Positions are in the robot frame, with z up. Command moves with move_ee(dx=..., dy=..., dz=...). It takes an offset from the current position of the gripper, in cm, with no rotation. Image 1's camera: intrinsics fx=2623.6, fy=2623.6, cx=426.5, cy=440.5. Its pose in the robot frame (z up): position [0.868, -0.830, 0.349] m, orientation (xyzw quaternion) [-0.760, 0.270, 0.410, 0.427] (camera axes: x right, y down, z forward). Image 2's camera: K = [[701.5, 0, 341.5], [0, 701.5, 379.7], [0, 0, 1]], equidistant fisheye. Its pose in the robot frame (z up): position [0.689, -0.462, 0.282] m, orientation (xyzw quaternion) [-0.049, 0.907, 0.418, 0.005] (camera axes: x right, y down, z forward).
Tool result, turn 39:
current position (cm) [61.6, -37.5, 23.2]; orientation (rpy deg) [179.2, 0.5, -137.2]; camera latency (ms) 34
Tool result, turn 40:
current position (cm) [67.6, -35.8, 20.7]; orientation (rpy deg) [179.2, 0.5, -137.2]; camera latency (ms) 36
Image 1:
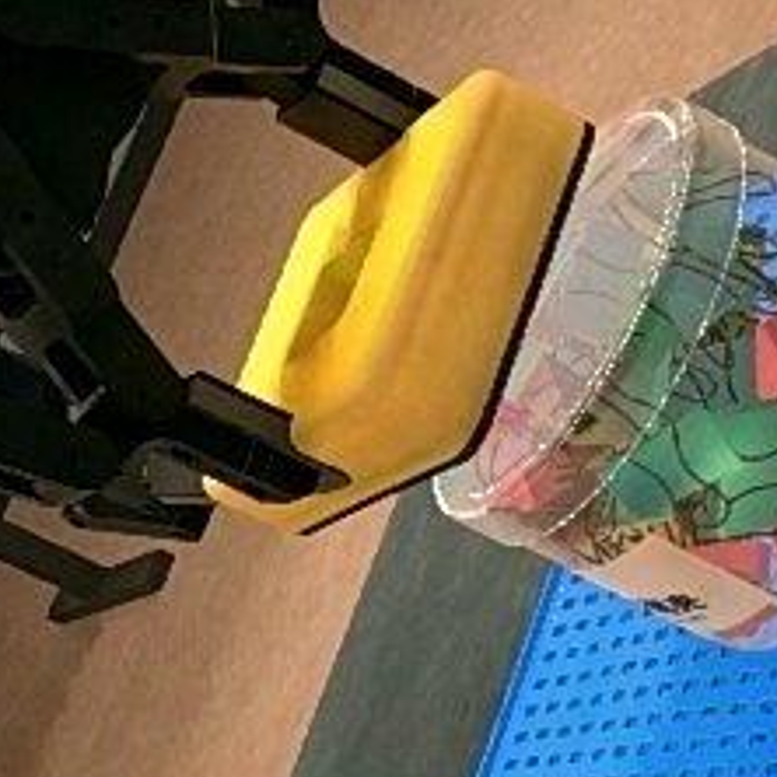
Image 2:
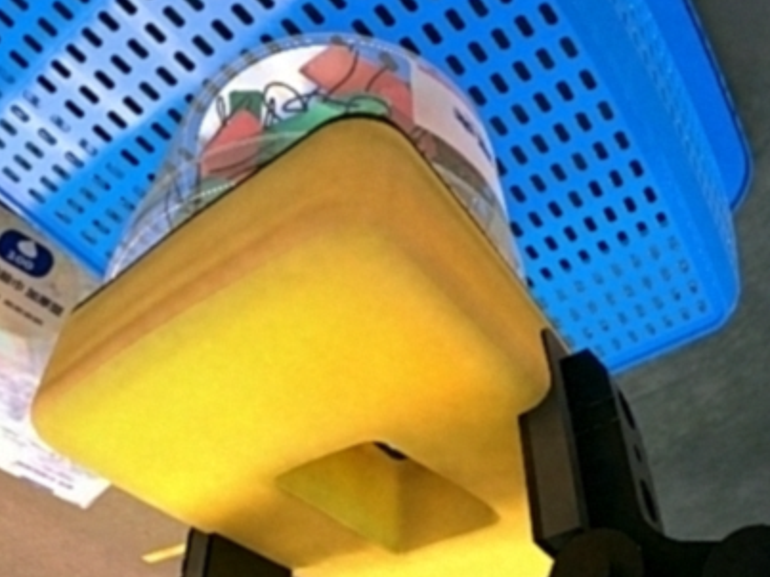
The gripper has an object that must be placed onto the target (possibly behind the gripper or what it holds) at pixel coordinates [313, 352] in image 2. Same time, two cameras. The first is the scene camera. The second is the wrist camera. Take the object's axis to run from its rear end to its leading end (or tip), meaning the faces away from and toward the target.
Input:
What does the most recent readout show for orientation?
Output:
[179.2, 0.5, -137.2]
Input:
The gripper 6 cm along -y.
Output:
move_ee(dx=0.0, dy=-6.0, dz=0.0)
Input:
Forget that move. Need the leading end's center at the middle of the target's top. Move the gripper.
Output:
move_ee(dx=1.6, dy=1.1, dz=-1.9)
